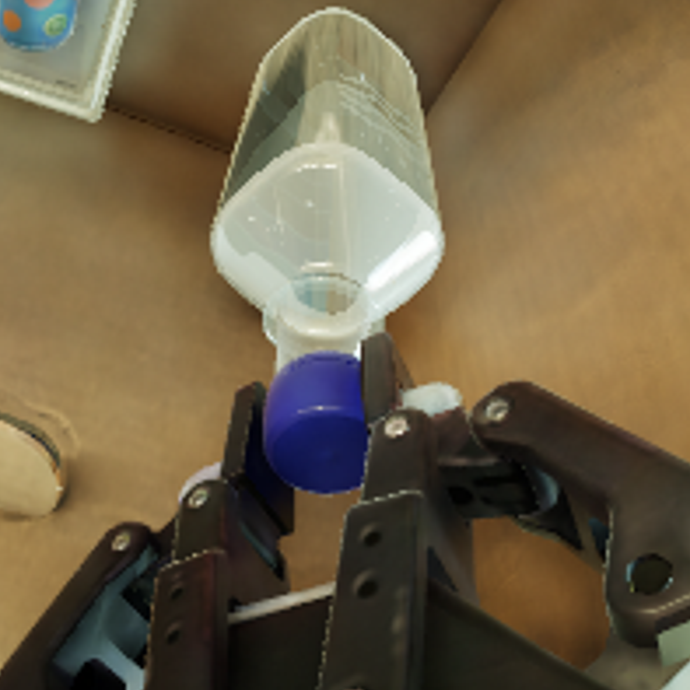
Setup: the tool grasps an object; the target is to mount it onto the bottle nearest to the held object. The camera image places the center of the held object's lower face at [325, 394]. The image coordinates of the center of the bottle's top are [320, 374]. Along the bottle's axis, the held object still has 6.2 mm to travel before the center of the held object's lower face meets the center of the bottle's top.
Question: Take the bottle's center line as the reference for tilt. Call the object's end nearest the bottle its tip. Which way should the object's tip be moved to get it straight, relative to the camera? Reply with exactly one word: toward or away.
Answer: toward
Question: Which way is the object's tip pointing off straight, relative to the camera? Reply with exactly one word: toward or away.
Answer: away
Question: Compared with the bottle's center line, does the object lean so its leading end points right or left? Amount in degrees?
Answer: 3.1° left
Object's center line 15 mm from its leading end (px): [327, 435]
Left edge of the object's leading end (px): [268, 393]
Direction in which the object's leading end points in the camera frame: [-0.04, -0.53, 0.85]
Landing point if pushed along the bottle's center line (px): [326, 375]
